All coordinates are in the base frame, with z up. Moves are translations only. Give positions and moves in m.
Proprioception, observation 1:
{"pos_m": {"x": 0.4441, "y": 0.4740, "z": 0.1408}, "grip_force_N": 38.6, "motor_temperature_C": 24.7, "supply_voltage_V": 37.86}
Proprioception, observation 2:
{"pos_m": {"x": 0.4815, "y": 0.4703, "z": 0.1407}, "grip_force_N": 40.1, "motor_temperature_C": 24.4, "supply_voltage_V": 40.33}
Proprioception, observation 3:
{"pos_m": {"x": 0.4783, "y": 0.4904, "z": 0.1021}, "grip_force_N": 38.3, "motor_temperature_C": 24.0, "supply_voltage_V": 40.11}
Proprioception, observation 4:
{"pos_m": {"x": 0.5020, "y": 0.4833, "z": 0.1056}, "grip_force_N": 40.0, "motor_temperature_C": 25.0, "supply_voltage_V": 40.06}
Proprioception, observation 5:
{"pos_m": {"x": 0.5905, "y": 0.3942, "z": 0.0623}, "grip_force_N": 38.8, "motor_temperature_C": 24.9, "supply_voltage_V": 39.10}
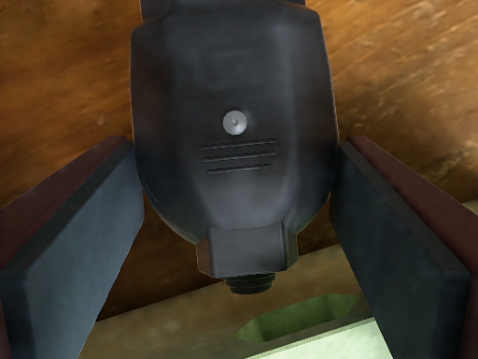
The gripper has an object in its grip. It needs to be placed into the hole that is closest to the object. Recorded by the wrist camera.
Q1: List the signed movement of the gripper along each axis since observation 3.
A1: {"x": 0.1122, "y": -0.0962, "z": -0.0398}
